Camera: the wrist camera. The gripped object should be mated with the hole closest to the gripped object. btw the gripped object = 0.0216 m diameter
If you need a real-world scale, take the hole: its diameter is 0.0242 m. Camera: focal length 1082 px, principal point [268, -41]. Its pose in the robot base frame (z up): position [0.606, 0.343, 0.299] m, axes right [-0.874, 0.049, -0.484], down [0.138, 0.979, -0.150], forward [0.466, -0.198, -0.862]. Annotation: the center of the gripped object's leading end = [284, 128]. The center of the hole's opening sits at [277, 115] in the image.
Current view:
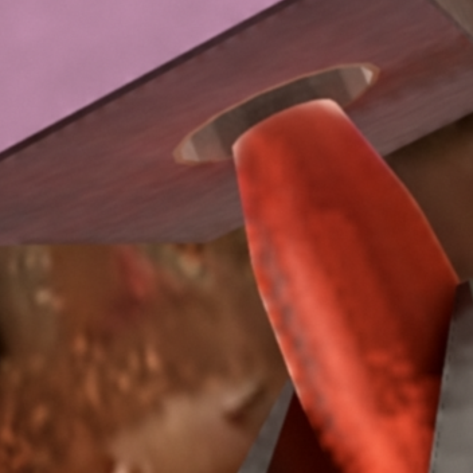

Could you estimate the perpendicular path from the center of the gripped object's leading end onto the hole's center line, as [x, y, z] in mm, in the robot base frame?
[-1.9, -0.8, 4.8]
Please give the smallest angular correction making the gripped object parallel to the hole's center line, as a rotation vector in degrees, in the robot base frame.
[-2, -1, -2]
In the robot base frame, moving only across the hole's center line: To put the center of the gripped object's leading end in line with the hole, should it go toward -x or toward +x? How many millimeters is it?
1.9 mm -x
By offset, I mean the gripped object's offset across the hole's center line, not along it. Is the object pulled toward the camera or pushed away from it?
pushed
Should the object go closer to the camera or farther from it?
Closer
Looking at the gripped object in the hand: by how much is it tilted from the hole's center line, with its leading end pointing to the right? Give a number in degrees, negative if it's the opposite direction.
-1
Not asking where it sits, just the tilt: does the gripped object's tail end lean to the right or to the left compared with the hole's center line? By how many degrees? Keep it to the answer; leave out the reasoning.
1° right
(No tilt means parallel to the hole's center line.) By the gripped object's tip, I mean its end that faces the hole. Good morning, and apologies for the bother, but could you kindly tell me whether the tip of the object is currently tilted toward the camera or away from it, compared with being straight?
Away
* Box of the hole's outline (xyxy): [180, 66, 371, 161]
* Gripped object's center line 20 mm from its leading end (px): [354, 282]
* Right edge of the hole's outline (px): [373, 74]
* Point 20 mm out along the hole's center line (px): [347, 277]
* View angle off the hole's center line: 76°
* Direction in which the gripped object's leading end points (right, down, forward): [-0.40, -0.82, 0.41]
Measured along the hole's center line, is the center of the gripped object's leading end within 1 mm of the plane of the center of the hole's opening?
Yes
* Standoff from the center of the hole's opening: 0.5 mm
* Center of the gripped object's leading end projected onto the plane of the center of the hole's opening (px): [283, 124]
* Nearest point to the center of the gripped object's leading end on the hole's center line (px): [279, 119]
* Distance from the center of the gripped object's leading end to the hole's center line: 5.2 mm
